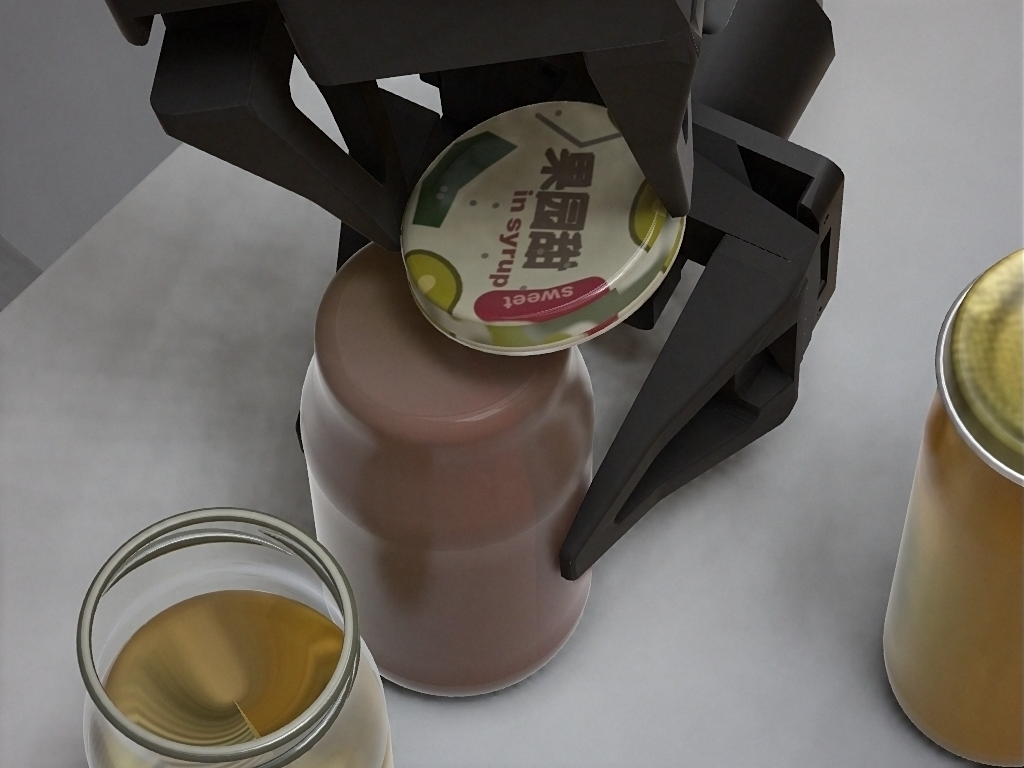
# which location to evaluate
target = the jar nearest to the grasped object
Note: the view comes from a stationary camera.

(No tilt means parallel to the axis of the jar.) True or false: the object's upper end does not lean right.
true

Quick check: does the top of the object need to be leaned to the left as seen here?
No.

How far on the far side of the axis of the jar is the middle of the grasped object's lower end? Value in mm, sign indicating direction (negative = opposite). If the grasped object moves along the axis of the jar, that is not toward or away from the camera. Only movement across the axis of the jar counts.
8

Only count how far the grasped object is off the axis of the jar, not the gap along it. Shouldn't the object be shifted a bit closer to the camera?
Yes

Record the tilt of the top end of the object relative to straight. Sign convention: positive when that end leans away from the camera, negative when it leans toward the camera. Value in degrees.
6°

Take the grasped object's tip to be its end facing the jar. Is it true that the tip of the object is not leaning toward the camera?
No

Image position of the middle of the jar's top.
(442, 321)

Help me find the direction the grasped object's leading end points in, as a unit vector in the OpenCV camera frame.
[0.29, 0.56, 0.78]

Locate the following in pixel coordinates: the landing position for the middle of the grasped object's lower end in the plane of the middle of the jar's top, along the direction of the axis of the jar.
(546, 286)
